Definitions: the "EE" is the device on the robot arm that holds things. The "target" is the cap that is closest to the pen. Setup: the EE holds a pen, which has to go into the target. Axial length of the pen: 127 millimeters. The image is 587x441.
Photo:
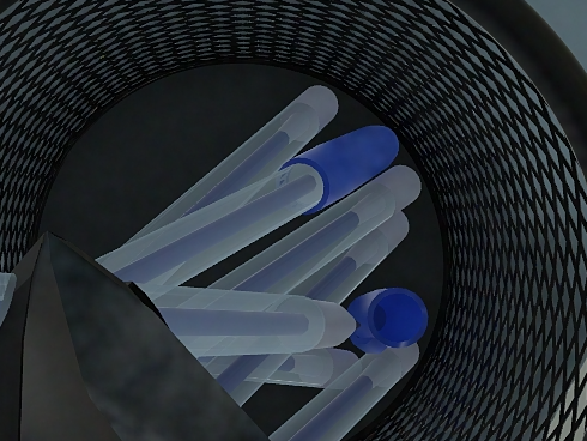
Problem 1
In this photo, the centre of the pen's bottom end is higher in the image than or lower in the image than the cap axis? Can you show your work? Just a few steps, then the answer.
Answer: Leading end at (358, 325), cap at (397, 317)
Gap along the axis ≈ 2.8 mm
Pushed straight in, it lands at (356, 324)
Its miss has a component of 7.2 px down in the image
Scale that way ≈ 6.46 px/mm
Offset = 7.2 / 6.46 = 1.1 mm
=> Lower
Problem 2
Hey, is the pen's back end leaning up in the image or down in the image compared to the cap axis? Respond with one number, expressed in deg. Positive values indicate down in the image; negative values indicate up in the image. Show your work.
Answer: Leading end at (358, 325)
50 mm back along its center line: (216, 322)
If it were straight, that would be at (411, 330)
The difference has a component of 7.3 px up in the image
At about 9.09 px/mm, that's 7.3 / 9.09 = 0.8 mm
Its back end leans asin(0.8 / 50) = 1° that way, so its leading end points down in the image
=> -1
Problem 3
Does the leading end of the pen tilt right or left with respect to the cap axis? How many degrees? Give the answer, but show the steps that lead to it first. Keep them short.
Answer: Leading end at (358, 325)
50 mm back along its center line: (216, 322)
If it were straight, that would be at (411, 330)
The difference has a component of 191.7 px left
At about 9.12 px/mm, that's 191.7 / 9.12 = 21.0 mm
Its back end leans asin(21.0 / 50) = 25° that way, so its leading end points right
=> Right, 25°
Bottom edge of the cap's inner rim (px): (398, 342)
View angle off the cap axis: 8°
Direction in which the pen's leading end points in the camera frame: [0.48, 0.07, 0.88]
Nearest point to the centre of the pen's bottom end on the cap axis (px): (400, 317)
